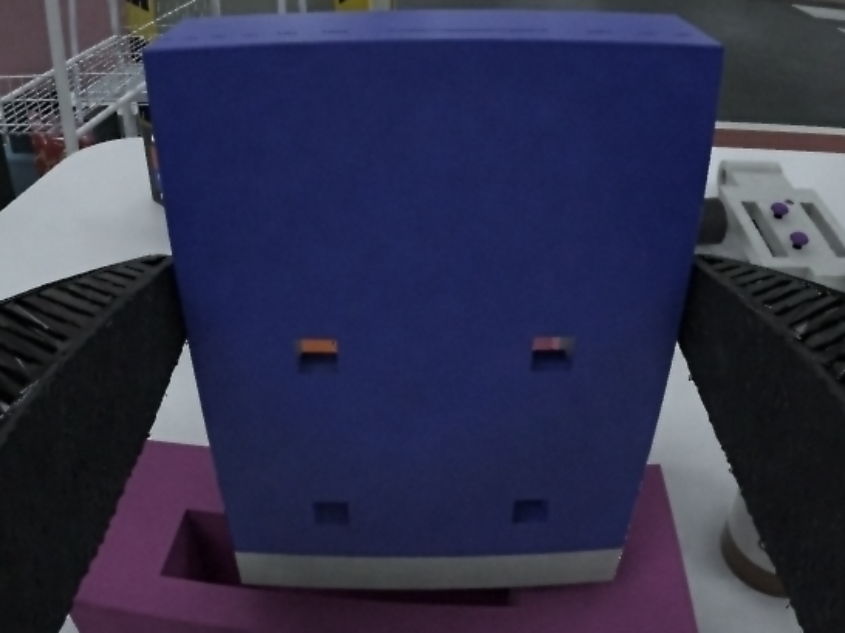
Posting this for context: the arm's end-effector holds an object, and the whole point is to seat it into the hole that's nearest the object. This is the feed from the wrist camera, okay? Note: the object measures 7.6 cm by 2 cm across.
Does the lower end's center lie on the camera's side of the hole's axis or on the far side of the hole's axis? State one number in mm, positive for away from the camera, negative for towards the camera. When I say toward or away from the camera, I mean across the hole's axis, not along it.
-2

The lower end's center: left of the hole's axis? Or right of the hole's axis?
right

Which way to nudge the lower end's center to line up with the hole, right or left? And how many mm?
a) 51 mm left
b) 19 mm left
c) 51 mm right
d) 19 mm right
b

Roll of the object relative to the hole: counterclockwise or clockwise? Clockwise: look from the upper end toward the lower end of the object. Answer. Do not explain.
counterclockwise

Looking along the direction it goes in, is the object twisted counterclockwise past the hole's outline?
Yes.

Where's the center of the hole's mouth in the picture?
[340, 560]

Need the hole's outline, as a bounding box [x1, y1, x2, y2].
[159, 508, 519, 607]

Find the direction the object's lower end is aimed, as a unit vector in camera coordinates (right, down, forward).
[0.03, 0.90, 0.44]

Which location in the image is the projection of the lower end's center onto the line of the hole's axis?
[339, 548]

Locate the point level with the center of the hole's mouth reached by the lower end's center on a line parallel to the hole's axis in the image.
[427, 564]
